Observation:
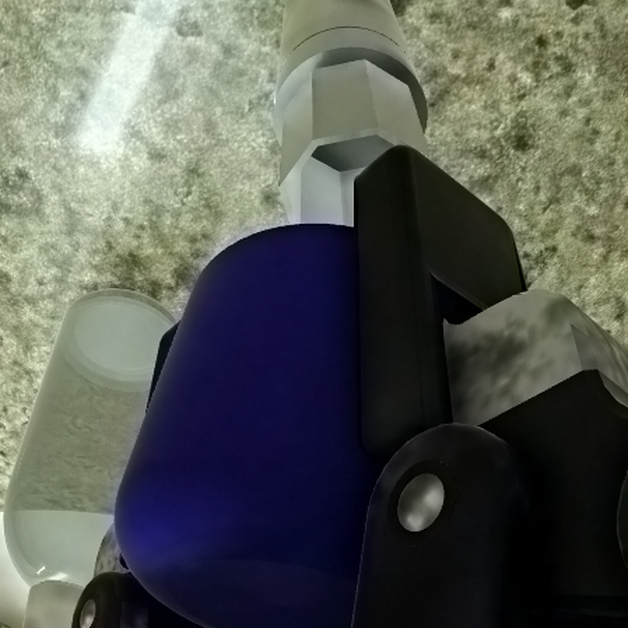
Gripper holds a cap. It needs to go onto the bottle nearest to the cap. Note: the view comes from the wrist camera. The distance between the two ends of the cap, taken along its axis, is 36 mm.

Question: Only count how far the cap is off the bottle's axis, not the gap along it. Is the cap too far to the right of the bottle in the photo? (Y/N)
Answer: N
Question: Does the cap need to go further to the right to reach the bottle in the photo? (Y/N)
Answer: Y
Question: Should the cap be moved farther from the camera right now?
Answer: Yes
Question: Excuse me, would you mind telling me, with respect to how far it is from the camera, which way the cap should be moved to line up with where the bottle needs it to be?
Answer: Farther from the camera
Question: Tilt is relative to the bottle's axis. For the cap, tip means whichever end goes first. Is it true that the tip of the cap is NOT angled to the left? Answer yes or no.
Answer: yes
